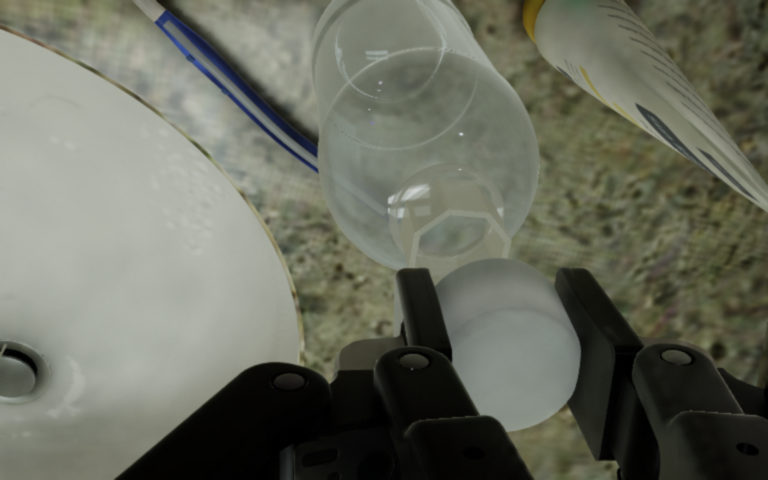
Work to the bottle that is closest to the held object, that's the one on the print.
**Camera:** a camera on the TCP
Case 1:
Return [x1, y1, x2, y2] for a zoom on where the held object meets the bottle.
[310, 100, 630, 420]
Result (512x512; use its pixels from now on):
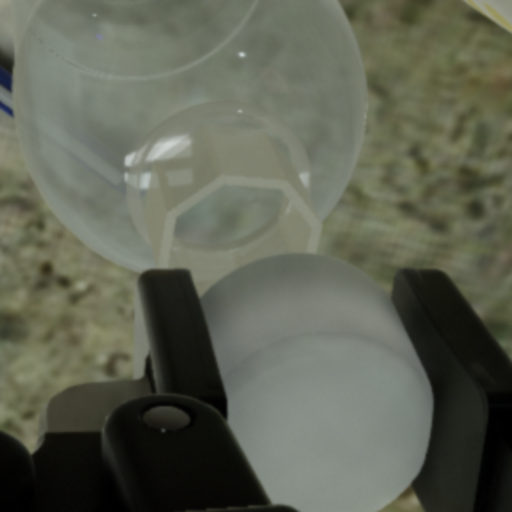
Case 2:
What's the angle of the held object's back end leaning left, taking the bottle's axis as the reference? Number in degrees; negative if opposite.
0.0
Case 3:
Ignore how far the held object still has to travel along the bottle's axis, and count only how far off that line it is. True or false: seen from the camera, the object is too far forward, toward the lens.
False
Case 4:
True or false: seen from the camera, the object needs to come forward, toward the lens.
True
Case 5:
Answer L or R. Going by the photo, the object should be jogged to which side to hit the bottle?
L
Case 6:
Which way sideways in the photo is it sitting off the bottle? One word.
right
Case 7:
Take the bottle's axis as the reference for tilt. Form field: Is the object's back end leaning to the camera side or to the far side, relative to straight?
The back end leans 3.9° to the camera side.
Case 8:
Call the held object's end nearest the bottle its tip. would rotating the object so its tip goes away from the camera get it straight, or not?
no
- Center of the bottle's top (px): x=239, y=248
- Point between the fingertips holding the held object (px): x=284, y=338
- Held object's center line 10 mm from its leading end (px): x=303, y=396
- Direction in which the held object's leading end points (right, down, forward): [-0.06, -0.43, 0.90]
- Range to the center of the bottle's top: 18.5 cm
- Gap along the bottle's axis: 20.6 mm
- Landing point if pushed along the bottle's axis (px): x=260, y=269
